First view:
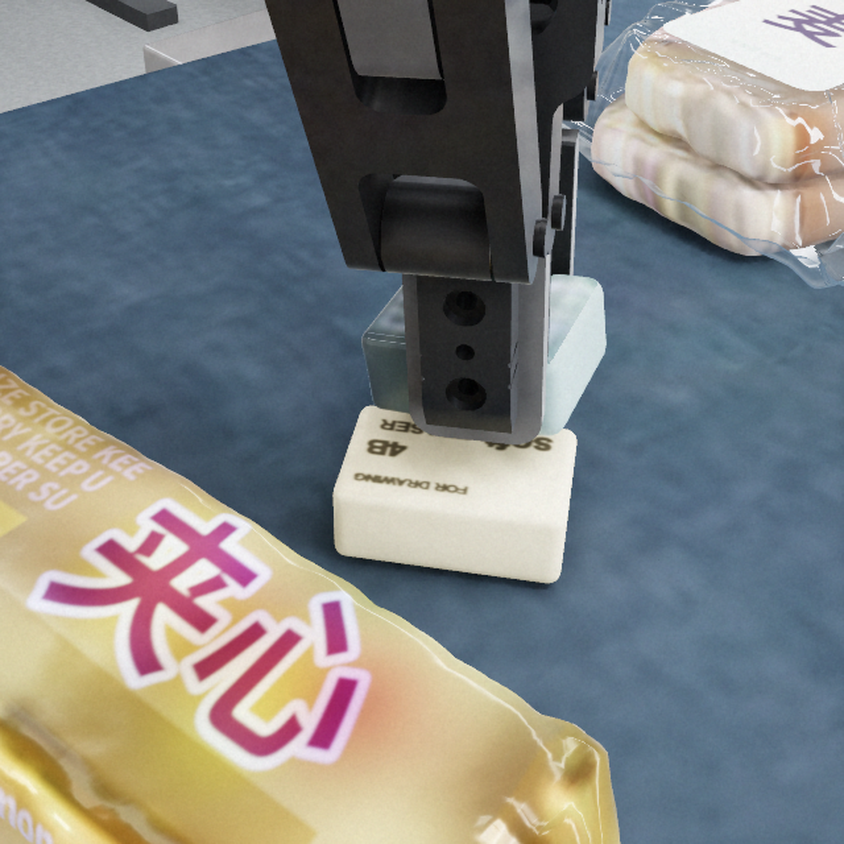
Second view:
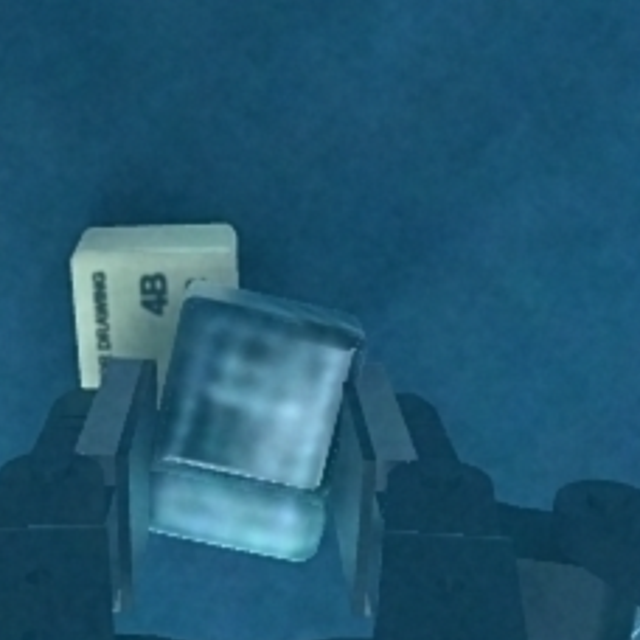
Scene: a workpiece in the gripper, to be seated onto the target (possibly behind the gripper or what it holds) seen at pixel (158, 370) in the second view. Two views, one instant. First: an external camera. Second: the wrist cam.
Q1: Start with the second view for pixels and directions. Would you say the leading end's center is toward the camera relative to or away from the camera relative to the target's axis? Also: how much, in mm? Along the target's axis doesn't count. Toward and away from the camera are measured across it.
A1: away, 1.9 mm
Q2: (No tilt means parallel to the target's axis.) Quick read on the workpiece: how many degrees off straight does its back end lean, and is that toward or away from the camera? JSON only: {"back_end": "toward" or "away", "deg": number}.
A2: {"back_end": "toward", "deg": 9}
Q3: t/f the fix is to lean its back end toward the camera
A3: false
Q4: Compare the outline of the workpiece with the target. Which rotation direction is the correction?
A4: Counterclockwise
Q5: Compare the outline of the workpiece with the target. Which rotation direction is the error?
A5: Clockwise
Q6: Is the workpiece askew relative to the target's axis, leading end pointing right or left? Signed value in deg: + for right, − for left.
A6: 1
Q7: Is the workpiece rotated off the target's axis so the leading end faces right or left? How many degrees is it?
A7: right, 1°
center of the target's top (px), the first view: [458, 457]
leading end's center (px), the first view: [490, 383]
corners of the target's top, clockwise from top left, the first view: [363, 400], [577, 426], [565, 521], [331, 490]
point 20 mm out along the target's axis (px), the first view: [463, 364]
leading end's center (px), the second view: [249, 403]
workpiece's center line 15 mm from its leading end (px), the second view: [249, 433]
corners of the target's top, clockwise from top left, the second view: [69, 254], [234, 250], [240, 475], [89, 478]
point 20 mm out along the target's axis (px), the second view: [148, 426]
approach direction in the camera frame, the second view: [0.00, -0.33, 0.94]
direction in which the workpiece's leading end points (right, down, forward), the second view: [0.01, -0.18, 0.98]
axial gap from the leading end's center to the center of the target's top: 6.1 mm
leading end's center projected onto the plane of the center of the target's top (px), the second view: [249, 387]
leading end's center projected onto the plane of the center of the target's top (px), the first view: [488, 409]
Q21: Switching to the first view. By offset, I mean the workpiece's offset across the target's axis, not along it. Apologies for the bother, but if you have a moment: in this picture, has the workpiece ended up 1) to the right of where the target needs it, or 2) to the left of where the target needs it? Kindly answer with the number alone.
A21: 1
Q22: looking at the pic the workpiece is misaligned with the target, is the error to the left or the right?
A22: to the right
